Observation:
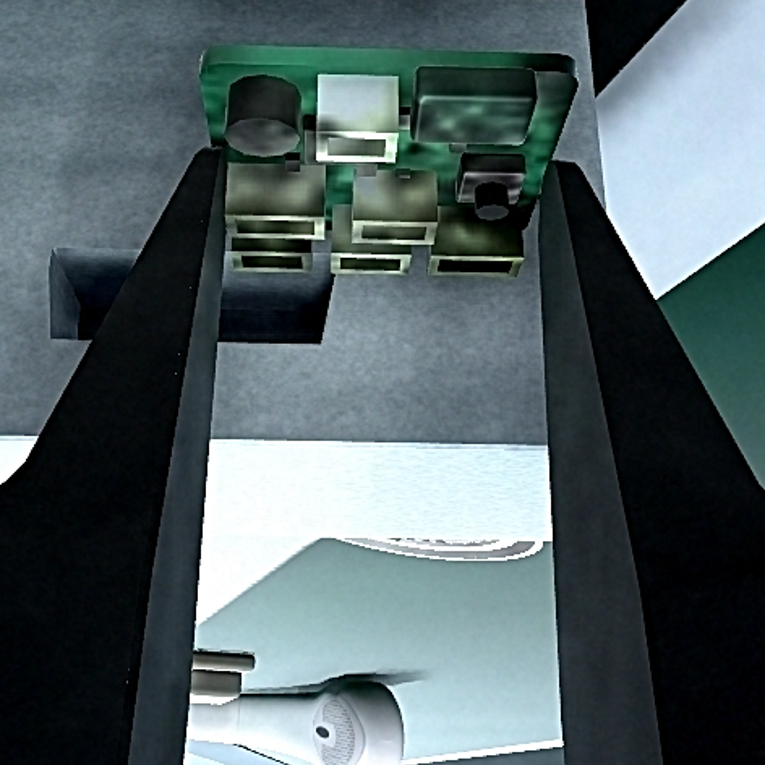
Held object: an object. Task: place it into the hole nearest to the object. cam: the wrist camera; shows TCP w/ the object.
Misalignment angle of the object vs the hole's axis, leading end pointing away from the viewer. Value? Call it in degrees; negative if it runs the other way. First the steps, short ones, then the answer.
If it were straight, the object would be seen about 28° from end-on
It's seen about 26° from end-on
Its rear end leans 28 - 26 = 2° toward the viewer, so its leading end points away from the viewer
=> 2
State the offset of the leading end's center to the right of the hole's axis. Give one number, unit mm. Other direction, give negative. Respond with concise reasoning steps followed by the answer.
Leading end at (375,247), hole at (189,295)
Gap along the axis ≈ 20.9 mm
Pushed straight in, it lands at (369,347)
Its miss has a component of 172.0 px to the right
Scale that way ≈ 10.29 px/mm
Offset = 172.0 / 10.29 = 16.7 mm
=> 16.7
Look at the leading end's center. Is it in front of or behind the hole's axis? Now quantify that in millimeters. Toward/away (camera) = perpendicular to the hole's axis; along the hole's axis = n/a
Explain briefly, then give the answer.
Leading end at (375,247), hole at (189,295)
Gap along the axis ≈ 20.9 mm
Pushed straight in, it lands at (369,347)
Its miss has a component of 73.2 px toward the viewer
Scale that way ≈ 9.4 px/mm
Offset = 73.2 / 9.4 = 7.8 mm
=> In front, 7.8 mm
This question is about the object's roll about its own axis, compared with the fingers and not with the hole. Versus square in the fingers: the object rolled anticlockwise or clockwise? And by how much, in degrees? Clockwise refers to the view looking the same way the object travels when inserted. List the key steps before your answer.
Across its leading end, its midline runs from (224,243) to (525,250)
Square in the fingers, that would run from (224,242) to (525,252)
So it's rolled about 1° anticlockwise
=> Anticlockwise, 1 degree
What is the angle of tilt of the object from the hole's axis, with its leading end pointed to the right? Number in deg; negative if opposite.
-1
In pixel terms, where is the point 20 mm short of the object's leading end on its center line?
(389,112)
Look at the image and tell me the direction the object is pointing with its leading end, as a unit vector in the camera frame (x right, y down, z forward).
[-0.03, 0.44, 0.90]
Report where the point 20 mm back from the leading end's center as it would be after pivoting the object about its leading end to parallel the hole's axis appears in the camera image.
(384,104)
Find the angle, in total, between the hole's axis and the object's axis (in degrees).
2 degrees
